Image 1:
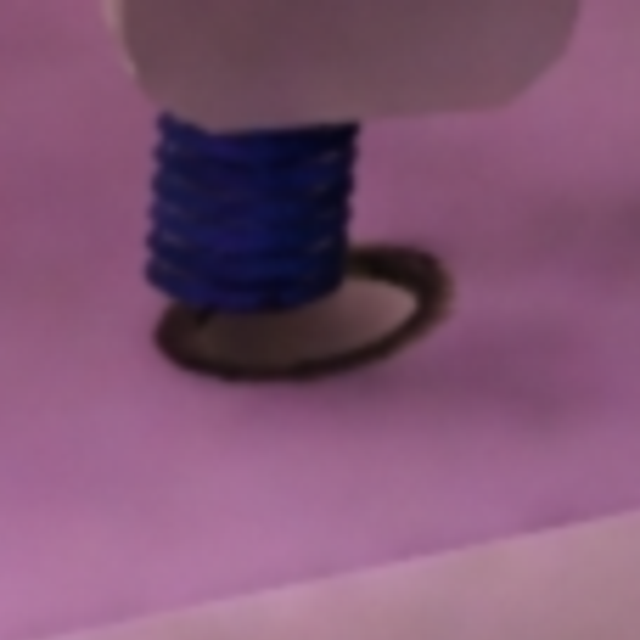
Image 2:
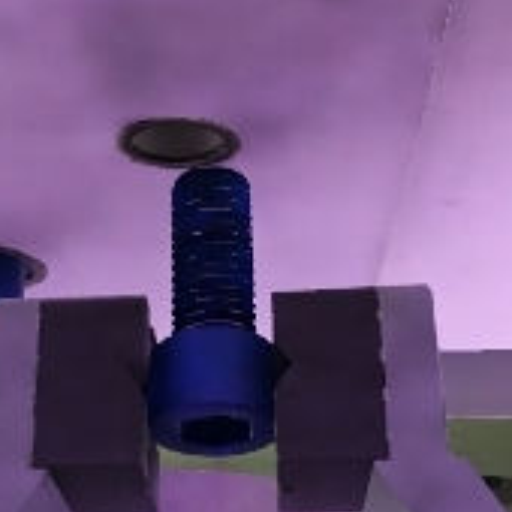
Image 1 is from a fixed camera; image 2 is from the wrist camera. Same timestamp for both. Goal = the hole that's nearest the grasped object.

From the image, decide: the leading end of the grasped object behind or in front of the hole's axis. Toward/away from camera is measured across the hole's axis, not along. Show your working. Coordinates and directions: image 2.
Image 2: leading end at [210, 185], hole at [176, 144]
Image 1: leading end at [244, 277], hole at [306, 311]
Let g be the gap along the axis, d the offset away from image 2's camera, and s the offset to the right in image 2
s ≈ 3.5 mm
In image 2 it looks 4.2 mm out along the axis: 0.91 g + 0.41 d - 0.01 s = 4.2
In image 1 it looks -2.2 mm across the axis (right is positive): -1.0 d + 0.04 s = -2.2
Solving: g = 3.6 mm, d = 2.3 mm
=> Behind
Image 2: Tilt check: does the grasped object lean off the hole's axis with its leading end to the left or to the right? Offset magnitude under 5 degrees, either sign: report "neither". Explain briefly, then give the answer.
Leading end at [210, 185]
20 mm back along its center line: [211, 356]
If it were straight, that would be at [211, 374]
The difference has a component of 0.7 px to the left
At about 10.31 px/mm, that's 0.7 / 10.31 = 0.1 mm
Its rear end leans asin(0.1 / 20) = 0° that way
=> neither
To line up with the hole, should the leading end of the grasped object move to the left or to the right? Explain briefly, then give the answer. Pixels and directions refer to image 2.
Leading end at [210, 185], hole at [176, 144]
Gap along the axis ≈ 3.6 mm
Pushed straight in, it lands at [210, 153]
Its miss has a component of 33.9 px to the right
Scale that way ≈ 9.69 px/mm
Offset = 33.9 / 9.69 = 3.5 mm
=> Left
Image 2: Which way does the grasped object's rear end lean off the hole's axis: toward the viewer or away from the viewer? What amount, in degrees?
Toward, 14 degrees
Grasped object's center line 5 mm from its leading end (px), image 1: [254, 163]
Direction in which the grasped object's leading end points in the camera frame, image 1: [-0.11, 0.89, 0.45]
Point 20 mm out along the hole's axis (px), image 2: [175, 332]
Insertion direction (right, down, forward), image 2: [0.00, -0.96, 0.27]
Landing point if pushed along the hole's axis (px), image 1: [258, 356]
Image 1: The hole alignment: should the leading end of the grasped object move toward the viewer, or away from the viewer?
Away
